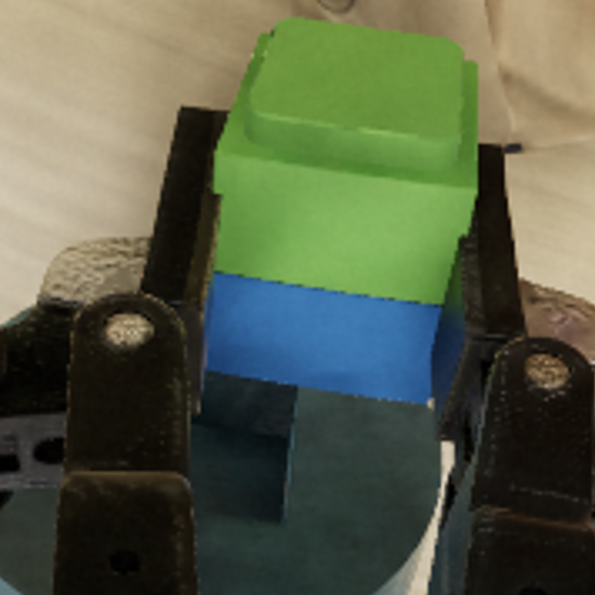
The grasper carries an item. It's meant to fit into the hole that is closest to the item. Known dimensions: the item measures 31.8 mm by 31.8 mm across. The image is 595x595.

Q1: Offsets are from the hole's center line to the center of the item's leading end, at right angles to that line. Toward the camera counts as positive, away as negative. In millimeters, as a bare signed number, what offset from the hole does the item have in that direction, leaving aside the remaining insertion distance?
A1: -6.7
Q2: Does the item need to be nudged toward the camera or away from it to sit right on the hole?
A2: Toward it
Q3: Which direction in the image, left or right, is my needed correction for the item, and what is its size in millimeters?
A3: Left, 19.3 mm
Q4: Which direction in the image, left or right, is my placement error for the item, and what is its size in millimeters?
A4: Right, 19.3 mm
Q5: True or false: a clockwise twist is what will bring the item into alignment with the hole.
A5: False
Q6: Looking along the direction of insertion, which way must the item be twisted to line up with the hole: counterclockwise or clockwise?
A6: counterclockwise
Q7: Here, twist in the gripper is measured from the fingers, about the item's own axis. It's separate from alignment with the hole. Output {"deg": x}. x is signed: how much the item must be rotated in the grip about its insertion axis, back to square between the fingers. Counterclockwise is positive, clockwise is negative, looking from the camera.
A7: {"deg": 5}
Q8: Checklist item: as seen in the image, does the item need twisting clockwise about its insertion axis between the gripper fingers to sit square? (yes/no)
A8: No
